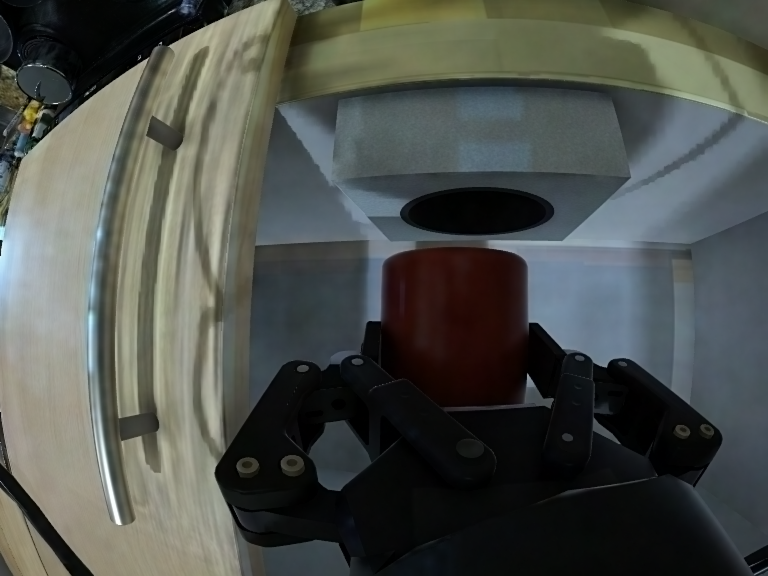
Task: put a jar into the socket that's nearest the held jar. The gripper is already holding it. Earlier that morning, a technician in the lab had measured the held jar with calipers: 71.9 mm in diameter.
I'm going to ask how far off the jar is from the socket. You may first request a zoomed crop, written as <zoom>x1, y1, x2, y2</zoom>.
<zoom>250, 110, 620, 480</zoom>
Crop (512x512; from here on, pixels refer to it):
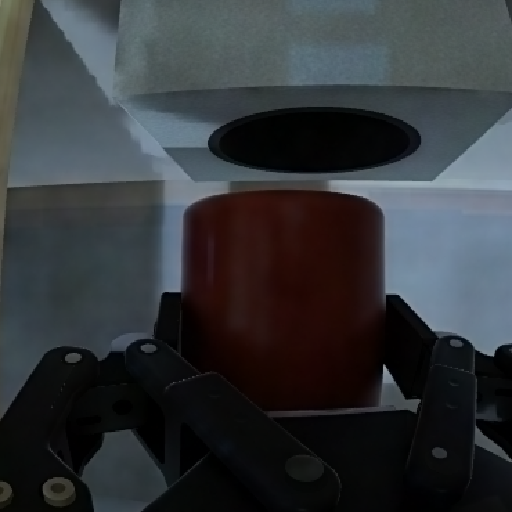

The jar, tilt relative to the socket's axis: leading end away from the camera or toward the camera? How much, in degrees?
0 deg

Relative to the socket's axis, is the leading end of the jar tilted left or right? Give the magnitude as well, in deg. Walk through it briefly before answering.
Leading end at (283,207)
50 mm back along its center line: (281,349)
If it were straight, that would be at (280,349)
The difference has a component of 0.7 px right
At about 2.83 px/mm, that's 0.7 / 2.83 = 0.2 mm
Its rear end leans asin(0.2 / 50) = 0° that way
Answer: 0 deg

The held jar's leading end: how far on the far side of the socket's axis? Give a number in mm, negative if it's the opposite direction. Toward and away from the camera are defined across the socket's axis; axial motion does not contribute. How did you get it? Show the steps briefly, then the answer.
Leading end at (283,207), socket at (314,147)
Gap along the axis ≈ 24.9 mm
Pushed straight in, it lands at (282,141)
Its miss has a component of 6.4 px toward the camera
Scale that way ≈ 0.82 px/mm
Offset = 6.4 / 0.82 = 7.8 mm
Answer: -7.8

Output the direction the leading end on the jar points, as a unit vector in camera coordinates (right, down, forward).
[0.02, -1.00, 0.09]

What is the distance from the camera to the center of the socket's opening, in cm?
18.3 cm
